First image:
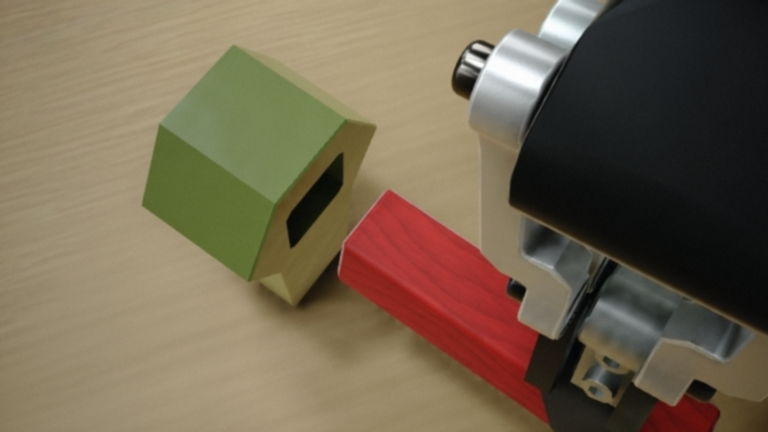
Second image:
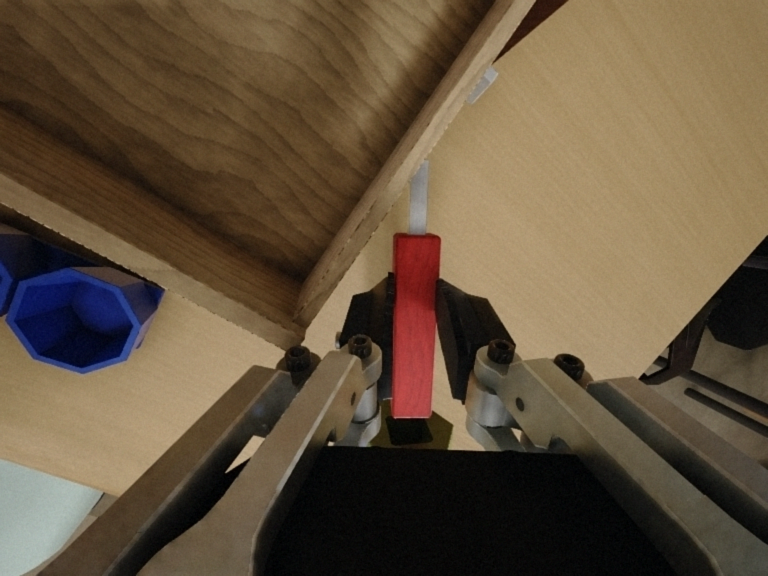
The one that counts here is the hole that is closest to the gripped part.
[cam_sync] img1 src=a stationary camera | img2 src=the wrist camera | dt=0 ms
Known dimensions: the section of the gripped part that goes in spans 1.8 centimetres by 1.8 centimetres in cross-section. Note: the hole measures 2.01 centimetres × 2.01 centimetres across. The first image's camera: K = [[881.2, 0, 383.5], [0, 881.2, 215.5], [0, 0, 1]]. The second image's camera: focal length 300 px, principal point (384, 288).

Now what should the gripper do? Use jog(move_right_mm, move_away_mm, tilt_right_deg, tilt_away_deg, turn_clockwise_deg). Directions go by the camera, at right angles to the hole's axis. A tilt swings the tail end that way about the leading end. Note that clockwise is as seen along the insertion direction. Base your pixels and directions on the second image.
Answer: jog(-0.1, 0.1, 1, -1, -6)
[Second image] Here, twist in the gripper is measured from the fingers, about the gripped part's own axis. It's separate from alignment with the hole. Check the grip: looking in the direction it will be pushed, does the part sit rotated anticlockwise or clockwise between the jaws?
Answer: It sits rotated anticlockwise between the jaws.
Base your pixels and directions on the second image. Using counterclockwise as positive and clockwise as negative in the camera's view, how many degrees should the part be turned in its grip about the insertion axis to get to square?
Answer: -5°
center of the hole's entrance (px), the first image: (316, 201)
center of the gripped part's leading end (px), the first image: (360, 231)
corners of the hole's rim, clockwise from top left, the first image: (343, 148), (343, 186), (290, 251), (285, 218)
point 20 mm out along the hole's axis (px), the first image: (389, 252)
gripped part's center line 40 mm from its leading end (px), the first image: (514, 336)
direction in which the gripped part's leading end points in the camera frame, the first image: [-0.82, -0.55, 0.17]
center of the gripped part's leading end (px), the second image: (409, 407)
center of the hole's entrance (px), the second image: (408, 428)
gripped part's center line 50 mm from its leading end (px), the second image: (413, 307)
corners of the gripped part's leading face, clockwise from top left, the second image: (389, 396), (424, 395), (431, 419), (392, 420)
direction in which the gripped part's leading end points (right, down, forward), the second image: [-0.01, 0.97, 0.25]
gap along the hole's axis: 12.1 mm
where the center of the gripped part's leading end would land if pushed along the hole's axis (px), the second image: (408, 428)
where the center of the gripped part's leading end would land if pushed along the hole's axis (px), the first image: (316, 201)
